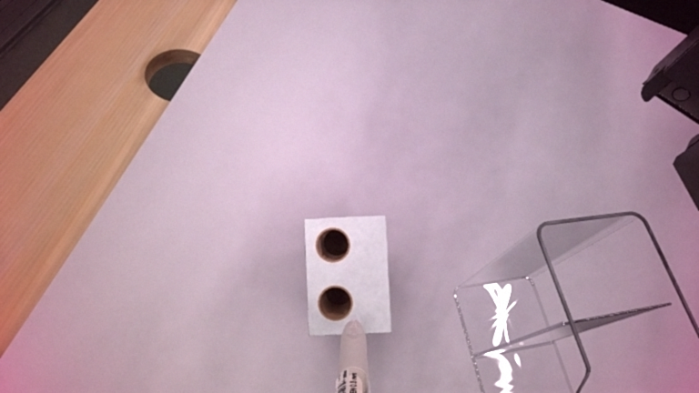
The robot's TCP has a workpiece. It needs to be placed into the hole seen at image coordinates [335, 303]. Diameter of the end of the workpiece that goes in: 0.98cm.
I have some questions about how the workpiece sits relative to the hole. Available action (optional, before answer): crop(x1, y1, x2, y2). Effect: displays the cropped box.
crop(310, 250, 440, 380)
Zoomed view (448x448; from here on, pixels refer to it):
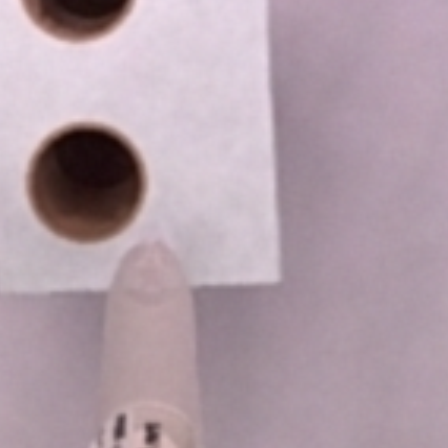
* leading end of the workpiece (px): (150, 236)
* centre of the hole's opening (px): (86, 182)
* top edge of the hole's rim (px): (86, 127)
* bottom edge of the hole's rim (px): (86, 237)
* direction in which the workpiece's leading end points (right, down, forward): [0.01, -0.11, 0.99]
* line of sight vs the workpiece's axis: 20 degrees
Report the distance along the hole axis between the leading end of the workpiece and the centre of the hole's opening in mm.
Hard to tell from nearly end-on: about 4 to 27 mm. A look from the side would settle it.
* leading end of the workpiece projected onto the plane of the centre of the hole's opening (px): (151, 226)
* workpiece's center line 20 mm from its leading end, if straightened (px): (148, 269)
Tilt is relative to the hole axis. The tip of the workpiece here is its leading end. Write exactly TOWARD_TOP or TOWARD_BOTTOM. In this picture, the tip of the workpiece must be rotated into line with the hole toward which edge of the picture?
TOWARD_BOTTOM
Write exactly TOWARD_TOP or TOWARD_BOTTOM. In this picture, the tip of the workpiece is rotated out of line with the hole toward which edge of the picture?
TOWARD_TOP
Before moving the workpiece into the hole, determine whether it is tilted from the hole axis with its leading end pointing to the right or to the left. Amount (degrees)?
0 degrees
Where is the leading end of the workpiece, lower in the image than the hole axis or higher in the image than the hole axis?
lower
